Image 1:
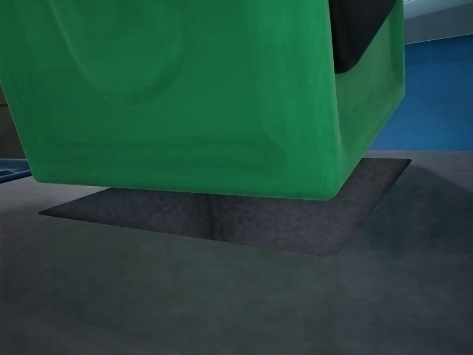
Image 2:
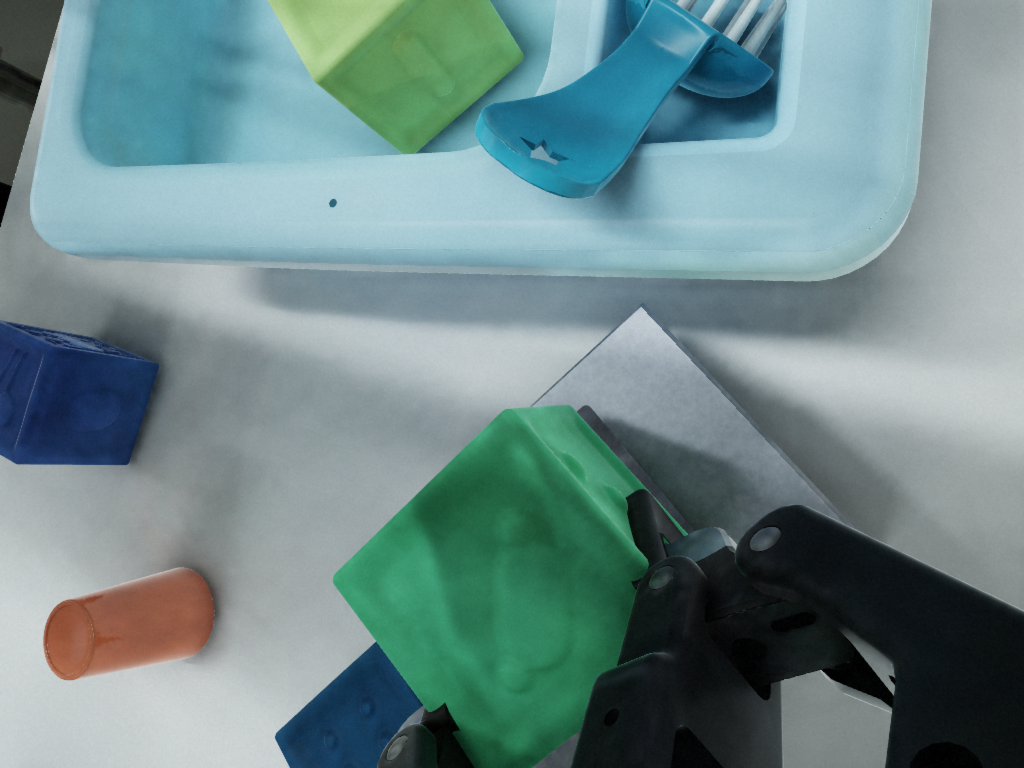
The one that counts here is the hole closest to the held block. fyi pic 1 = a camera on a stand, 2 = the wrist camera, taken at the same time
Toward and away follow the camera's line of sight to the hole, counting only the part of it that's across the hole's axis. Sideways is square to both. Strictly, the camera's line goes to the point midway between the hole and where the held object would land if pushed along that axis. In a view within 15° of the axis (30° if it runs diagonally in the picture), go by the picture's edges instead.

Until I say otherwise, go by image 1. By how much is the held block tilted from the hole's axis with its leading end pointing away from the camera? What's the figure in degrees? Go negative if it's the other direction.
7

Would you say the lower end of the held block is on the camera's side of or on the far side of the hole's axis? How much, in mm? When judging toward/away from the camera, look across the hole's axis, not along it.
Far side, 0.6 mm

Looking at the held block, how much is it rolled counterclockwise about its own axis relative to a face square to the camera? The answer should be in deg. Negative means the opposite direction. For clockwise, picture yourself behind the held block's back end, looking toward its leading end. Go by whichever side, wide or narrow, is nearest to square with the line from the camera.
-31

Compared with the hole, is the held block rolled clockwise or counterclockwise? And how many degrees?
Counterclockwise, 1°

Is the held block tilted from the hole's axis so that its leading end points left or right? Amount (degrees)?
Right, 4°

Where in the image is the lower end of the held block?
[237, 138]

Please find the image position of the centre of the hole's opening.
[242, 183]

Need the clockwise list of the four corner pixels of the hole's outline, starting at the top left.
[33, 213], [207, 155], [413, 158], [335, 258]

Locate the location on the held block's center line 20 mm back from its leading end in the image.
[219, 31]

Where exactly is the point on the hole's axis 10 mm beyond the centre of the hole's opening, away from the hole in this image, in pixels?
[238, 133]

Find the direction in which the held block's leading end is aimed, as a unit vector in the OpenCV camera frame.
[0.16, 0.93, 0.34]

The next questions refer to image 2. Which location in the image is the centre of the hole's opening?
[575, 539]

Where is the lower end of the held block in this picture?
[562, 543]

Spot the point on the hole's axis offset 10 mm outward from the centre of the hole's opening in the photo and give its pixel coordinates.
[563, 543]

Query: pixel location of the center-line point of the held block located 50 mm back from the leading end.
[504, 600]

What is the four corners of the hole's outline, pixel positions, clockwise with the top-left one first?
[453, 522], [586, 402], [719, 560], [563, 682]

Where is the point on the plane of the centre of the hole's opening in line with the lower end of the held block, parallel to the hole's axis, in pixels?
[573, 540]

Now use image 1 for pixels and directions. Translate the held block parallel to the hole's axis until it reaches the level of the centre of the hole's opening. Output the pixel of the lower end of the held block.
[241, 182]

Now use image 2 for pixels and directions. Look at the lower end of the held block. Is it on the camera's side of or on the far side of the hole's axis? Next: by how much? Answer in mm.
Far side, 0.6 mm

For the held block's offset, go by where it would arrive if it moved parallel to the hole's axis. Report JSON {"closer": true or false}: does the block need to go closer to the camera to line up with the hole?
{"closer": true}

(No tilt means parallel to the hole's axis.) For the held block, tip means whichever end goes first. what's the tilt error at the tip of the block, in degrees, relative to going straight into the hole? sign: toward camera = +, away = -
-3°

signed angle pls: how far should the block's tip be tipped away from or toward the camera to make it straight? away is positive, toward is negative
-3°
